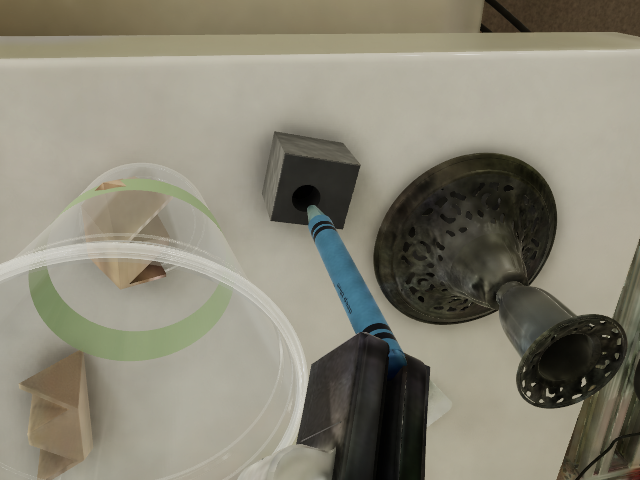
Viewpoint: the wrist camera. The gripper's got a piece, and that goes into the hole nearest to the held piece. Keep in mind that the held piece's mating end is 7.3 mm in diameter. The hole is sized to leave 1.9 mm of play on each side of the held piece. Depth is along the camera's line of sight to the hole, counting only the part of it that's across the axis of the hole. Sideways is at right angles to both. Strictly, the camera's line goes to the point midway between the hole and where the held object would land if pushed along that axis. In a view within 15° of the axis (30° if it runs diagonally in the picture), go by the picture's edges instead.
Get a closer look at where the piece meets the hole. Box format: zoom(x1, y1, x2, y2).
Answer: zoom(240, 100, 400, 260)
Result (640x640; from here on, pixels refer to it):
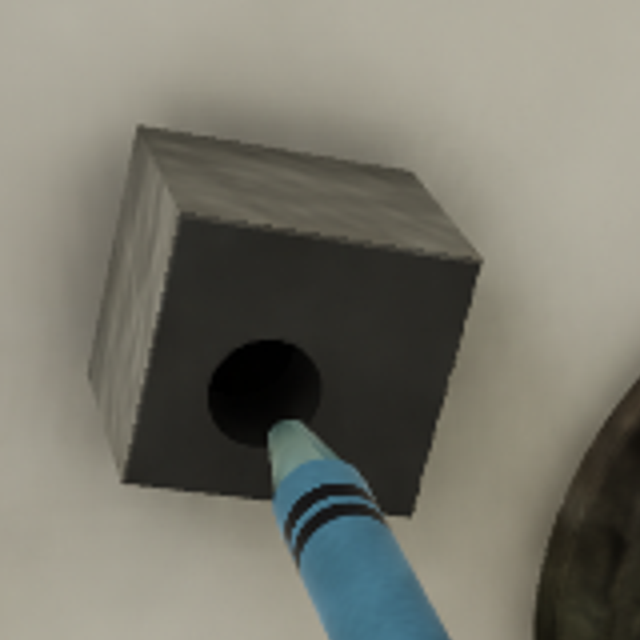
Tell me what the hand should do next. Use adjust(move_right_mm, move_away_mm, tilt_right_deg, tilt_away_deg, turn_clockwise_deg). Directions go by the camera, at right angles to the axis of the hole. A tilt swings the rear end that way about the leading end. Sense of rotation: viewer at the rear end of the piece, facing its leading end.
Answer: adjust(-0.2, 6.7, 0, -1, 0)
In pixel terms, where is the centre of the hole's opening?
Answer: (265, 394)
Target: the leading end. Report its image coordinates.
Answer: (287, 435)
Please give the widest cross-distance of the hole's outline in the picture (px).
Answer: 117
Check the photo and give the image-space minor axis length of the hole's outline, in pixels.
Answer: 104
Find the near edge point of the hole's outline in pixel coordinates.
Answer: (241, 346)
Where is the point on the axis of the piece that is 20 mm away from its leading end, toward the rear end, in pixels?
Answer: (341, 545)
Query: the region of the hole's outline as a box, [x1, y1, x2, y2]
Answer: [207, 339, 321, 447]
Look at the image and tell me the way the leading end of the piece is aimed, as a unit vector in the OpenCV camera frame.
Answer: [-0.22, -0.47, 0.85]
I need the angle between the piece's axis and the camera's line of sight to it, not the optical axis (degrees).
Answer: 28.1
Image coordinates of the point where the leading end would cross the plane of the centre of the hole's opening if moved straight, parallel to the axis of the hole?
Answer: (238, 335)
